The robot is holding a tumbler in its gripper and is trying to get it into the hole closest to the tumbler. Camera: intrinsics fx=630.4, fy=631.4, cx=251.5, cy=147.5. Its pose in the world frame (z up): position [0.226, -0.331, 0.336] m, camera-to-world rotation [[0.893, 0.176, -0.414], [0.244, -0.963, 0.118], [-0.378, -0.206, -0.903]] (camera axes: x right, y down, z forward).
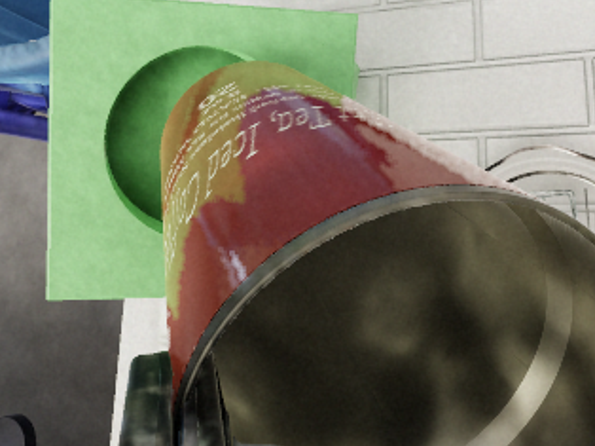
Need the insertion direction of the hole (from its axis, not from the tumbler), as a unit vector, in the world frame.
[-0.61, 0.20, -0.77]

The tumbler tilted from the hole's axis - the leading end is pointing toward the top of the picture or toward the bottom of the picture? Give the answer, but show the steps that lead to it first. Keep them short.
Leading end at (251, 149)
50 mm back along its center line: (285, 203)
If it were straight, that would be at (285, 172)
The difference has a component of 32.0 px toward the bottom of the picture
At about 3.21 px/mm, that's 32.0 / 3.21 = 10.0 mm
Its rear end leans asin(10.0 / 50) = 12° that way, so its leading end points toward the top of the picture
Final answer: up

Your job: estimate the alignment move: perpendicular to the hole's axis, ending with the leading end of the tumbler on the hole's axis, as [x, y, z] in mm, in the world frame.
[-13.1, -4.0, 9.4]

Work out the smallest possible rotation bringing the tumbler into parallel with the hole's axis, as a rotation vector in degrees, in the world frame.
[-9, -4, 6]

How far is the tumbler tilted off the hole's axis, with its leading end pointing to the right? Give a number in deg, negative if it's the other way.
-1

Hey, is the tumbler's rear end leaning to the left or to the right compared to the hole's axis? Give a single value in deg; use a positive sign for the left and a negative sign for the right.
-1

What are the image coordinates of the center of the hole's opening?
(205, 145)

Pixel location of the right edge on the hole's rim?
(300, 143)

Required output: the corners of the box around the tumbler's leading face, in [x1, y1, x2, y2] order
[160, 60, 337, 230]

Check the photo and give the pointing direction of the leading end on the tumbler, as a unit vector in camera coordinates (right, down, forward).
[-0.21, -0.33, 0.92]

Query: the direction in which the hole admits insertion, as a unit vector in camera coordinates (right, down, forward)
[-0.21, -0.14, 0.97]

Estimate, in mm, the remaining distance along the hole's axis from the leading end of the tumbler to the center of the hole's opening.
Hard to tell when looking along the axis: about 0 to 20 mm. A look from the side would help.

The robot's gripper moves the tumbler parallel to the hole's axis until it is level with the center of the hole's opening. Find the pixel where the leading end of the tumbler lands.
(247, 146)
